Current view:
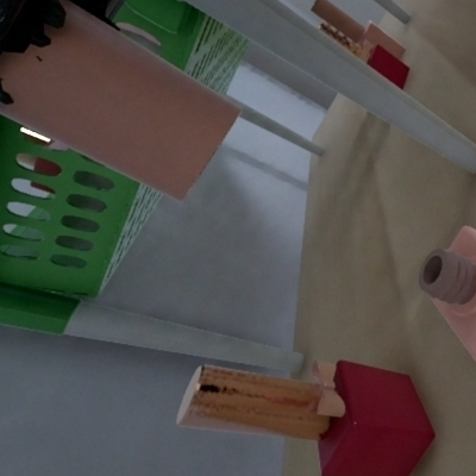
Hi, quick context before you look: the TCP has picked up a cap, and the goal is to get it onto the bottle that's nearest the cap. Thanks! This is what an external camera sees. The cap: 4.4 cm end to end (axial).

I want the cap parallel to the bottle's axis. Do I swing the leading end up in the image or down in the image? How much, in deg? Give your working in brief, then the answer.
Leading end at (212,155)
20 mm back along its center line: (51,65)
If it were straight, that would be at (43,79)
The difference has a component of 16.1 px up in the image
At about 7.83 px/mm, that's 16.1 / 7.83 = 2.1 mm
Its rear end leans asin(2.1 / 20) = 6° that way, so its leading end points down in the image
Final answer: 6 deg up
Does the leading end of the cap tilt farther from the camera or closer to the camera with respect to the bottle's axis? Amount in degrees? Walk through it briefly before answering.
If it were straight, the cap would be seen about 91° from end-on
It's seen about 91° from end-on
Its rear end leans 91 - 91 = 0°
Final answer: 0 deg
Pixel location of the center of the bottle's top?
(432,269)
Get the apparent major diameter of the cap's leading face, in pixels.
112
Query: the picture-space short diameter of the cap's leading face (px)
2
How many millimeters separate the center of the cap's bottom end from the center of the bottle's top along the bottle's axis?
45.6 mm
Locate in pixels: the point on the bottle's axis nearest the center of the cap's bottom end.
(203,174)
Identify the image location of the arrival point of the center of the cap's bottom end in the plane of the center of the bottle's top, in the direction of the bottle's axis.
(437,255)
